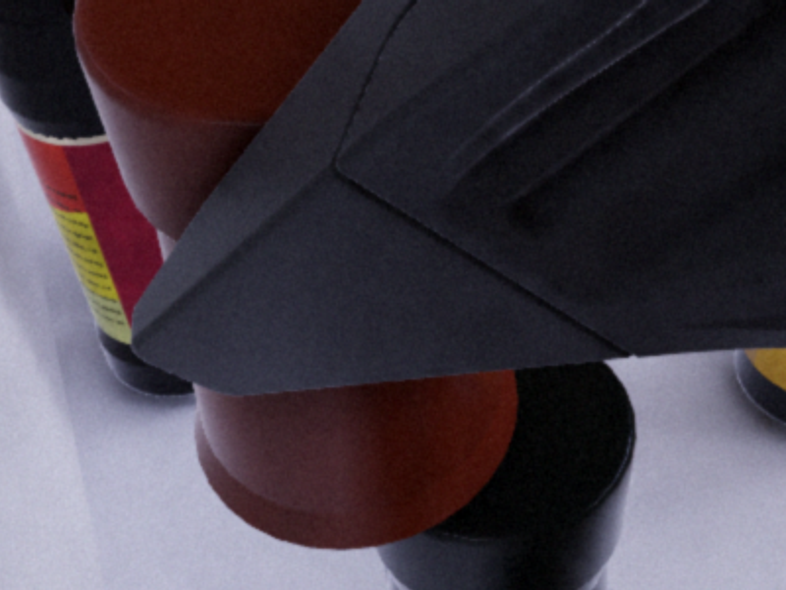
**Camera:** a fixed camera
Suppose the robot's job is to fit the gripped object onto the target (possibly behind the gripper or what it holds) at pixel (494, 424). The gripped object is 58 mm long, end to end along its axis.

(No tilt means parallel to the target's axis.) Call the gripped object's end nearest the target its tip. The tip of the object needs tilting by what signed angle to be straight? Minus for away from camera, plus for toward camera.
+5°
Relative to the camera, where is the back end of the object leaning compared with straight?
Toward the camera
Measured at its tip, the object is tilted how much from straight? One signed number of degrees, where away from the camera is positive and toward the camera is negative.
+5°
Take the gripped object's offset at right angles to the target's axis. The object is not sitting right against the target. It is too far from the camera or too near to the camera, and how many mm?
Too far from the camera, by 2.7 mm.
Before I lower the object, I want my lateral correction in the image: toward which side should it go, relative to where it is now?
The right.
